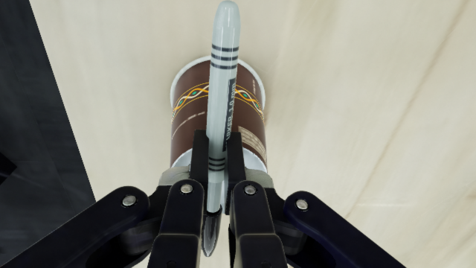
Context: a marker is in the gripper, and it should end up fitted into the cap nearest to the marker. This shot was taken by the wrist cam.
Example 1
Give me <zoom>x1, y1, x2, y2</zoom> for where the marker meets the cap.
<zoom>160, 150, 260, 250</zoom>
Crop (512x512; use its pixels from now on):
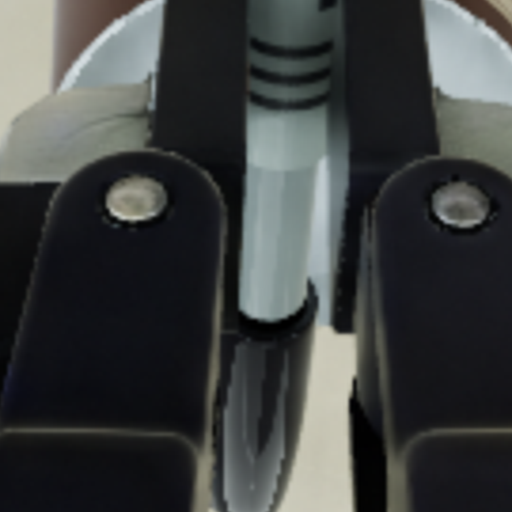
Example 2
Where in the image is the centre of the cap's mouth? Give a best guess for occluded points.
(267, 298)
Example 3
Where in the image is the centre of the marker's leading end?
(269, 290)
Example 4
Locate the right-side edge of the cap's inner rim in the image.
(309, 301)
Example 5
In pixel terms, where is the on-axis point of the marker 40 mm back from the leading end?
(289, 36)
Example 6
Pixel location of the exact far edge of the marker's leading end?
(272, 261)
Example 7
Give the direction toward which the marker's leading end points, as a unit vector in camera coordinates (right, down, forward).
[-0.11, 0.82, 0.56]
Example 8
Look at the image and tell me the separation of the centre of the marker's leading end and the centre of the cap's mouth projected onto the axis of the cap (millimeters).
4 mm
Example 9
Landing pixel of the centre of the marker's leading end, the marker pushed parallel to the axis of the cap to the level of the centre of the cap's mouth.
(267, 310)
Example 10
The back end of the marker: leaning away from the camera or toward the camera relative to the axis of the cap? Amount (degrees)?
toward, 0.5°
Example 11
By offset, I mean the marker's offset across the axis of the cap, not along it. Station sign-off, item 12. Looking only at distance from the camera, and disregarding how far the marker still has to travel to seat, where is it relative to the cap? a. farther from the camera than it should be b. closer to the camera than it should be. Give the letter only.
b
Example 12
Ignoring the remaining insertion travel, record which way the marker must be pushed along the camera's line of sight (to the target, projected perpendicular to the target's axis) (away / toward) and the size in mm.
Away, 2 mm
